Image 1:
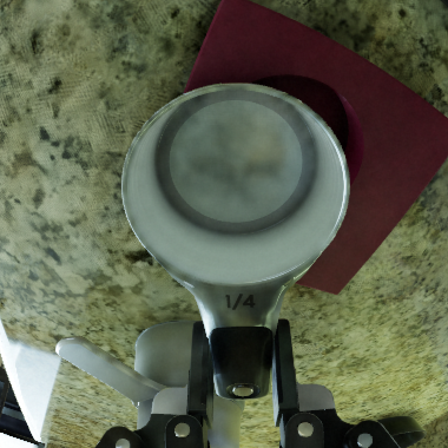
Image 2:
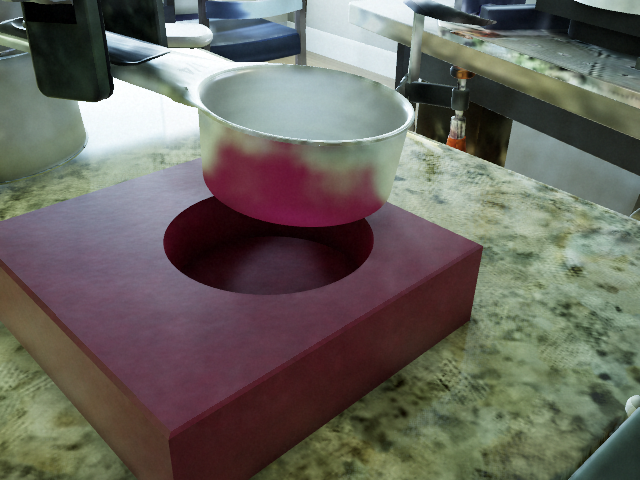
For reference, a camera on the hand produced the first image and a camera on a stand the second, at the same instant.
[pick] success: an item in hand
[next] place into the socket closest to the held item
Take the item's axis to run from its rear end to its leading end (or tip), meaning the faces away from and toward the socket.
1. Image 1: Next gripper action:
Swing the item's rear end 5 deg to the far side, pivoting on its leading end. Shift the item 17.0 mm right and 4.1 mm to the far side. Then guide it straight in.
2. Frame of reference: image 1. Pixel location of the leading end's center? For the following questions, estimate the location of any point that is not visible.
[235, 164]
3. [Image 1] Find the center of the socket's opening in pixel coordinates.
[285, 155]
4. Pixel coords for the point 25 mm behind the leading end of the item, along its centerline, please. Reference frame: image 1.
[235, 200]
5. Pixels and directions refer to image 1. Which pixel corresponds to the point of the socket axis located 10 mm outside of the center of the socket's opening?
[290, 168]
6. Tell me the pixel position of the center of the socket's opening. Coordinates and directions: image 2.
[269, 233]
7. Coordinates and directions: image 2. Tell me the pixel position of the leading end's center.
[297, 182]
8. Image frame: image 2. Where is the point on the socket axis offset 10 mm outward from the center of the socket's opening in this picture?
[269, 201]
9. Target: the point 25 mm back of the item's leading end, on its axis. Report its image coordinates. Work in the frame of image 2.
[305, 100]
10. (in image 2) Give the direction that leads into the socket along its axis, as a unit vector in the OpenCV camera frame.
[-0.03, 0.86, 0.51]
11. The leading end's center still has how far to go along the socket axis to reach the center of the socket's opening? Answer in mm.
8.0 mm
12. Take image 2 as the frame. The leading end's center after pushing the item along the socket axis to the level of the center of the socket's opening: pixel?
[297, 207]
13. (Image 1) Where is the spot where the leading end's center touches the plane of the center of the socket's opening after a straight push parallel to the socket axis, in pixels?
[235, 154]
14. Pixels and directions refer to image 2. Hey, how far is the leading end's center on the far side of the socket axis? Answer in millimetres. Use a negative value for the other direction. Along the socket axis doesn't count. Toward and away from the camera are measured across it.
15.7
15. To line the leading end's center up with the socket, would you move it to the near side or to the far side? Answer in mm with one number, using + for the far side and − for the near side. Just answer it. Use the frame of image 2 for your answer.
-15.7
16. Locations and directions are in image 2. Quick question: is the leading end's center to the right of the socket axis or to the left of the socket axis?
Right
